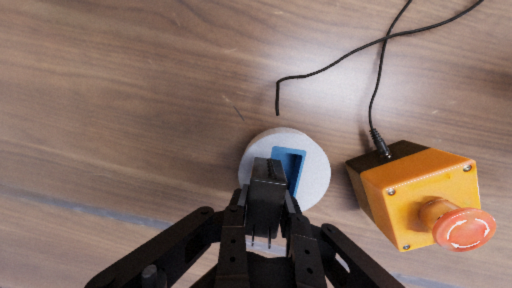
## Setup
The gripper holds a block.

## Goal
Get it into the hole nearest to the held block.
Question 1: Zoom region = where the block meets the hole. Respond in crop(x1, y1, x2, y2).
crop(210, 120, 340, 250)
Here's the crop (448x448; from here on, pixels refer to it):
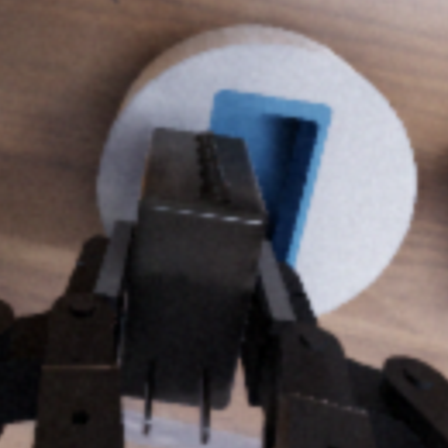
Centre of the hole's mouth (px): (253, 198)
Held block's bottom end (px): (186, 212)
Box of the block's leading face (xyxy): [132, 124, 246, 291]
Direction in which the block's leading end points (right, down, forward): [0.05, -0.29, 0.96]
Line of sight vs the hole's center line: 29°
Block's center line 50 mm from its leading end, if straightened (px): (185, 326)
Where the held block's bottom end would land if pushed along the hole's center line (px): (186, 204)
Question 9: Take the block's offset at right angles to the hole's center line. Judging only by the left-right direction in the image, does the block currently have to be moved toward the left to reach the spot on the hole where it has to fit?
No
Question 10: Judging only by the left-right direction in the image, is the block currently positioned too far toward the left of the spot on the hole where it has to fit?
Yes
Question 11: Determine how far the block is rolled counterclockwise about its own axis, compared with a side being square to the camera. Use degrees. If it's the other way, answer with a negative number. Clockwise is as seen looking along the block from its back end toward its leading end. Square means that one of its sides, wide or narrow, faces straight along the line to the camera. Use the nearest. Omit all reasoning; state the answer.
-8
